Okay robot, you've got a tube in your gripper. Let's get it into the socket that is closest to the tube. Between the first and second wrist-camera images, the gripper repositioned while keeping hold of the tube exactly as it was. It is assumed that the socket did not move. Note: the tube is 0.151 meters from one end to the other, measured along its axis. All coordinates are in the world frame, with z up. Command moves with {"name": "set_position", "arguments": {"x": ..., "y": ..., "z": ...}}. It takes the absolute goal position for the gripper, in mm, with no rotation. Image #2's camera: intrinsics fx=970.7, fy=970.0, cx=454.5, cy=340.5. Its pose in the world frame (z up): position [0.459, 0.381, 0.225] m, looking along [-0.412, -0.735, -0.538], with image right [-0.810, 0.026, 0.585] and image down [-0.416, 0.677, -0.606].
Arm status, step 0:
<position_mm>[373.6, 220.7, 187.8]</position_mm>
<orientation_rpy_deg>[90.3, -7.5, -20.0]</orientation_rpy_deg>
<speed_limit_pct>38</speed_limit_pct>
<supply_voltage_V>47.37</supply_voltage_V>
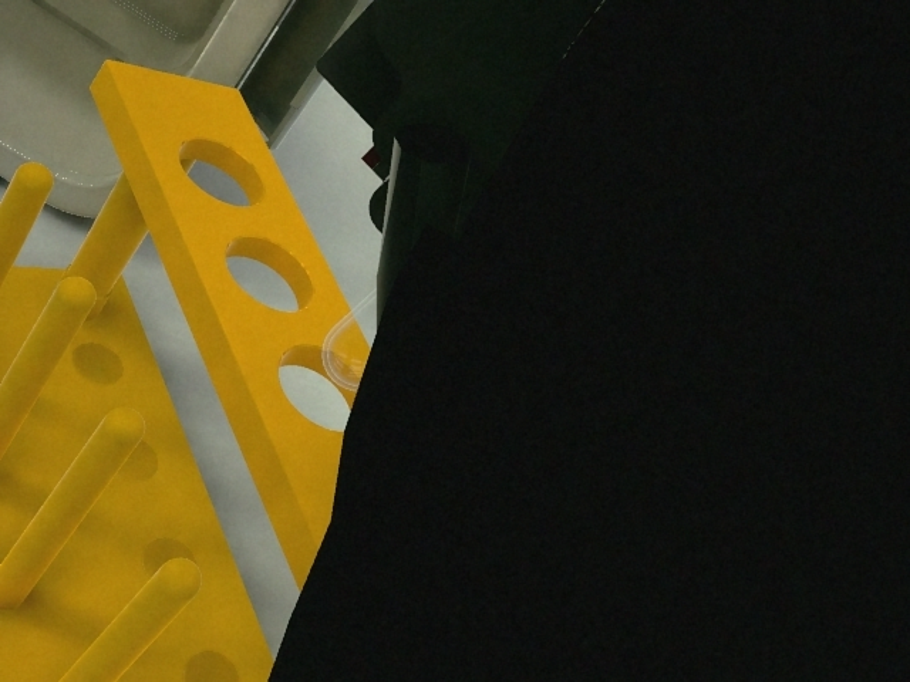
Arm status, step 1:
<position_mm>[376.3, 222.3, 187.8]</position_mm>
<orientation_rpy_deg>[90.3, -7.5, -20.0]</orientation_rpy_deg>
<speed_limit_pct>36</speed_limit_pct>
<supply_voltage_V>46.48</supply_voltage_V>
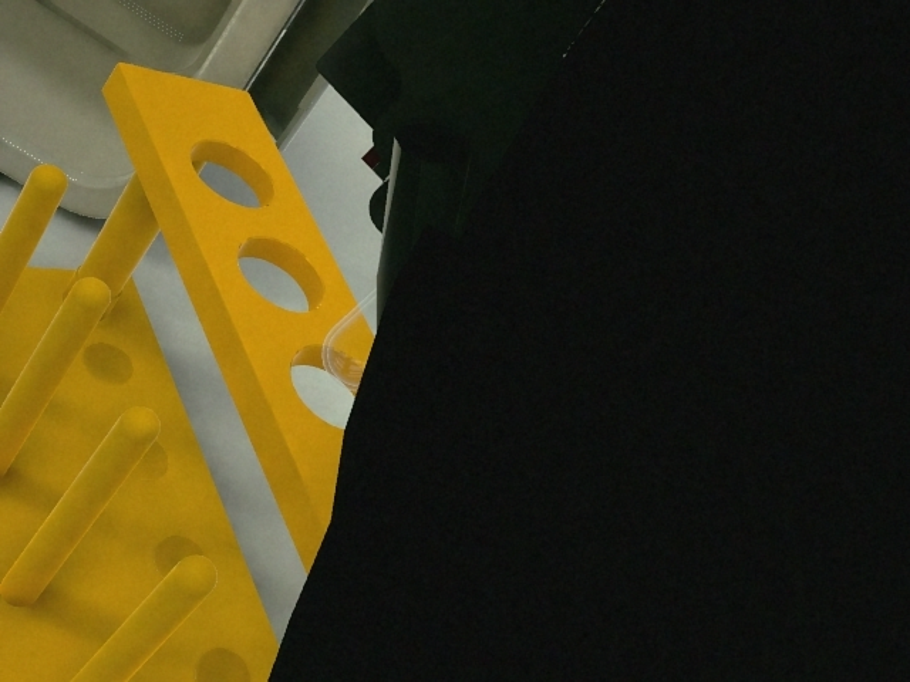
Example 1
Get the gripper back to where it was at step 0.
{"name": "set_position", "arguments": {"x": 373.6, "y": 220.7, "z": 187.8}}

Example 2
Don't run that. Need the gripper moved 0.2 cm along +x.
{"name": "set_position", "arguments": {"x": 378.3, "y": 222.3, "z": 187.8}}
